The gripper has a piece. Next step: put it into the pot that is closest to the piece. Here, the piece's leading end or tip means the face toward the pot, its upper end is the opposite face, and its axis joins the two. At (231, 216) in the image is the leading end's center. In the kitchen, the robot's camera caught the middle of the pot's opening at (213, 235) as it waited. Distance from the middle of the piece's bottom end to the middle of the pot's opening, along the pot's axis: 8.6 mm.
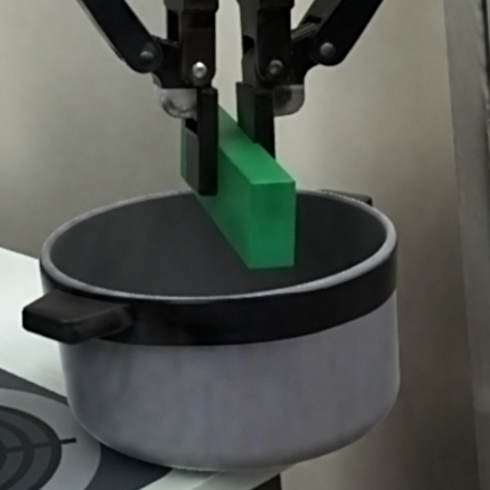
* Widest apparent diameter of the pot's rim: 338 px
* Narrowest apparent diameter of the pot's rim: 107 px
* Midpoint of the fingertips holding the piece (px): (230, 189)
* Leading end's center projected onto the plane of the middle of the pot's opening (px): (233, 240)
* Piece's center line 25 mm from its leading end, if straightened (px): (224, 147)
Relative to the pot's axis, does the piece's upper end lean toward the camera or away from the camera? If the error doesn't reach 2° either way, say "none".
Toward
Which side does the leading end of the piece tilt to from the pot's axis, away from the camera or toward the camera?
Away
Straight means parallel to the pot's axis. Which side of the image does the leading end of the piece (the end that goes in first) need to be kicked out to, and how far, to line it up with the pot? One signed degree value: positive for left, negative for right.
-6°
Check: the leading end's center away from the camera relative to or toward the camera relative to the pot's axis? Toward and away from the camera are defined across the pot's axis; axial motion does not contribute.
Toward
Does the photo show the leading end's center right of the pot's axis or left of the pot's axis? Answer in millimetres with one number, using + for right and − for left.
7
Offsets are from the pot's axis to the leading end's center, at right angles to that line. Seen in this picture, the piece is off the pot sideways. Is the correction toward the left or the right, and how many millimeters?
Toward the left, 7 mm
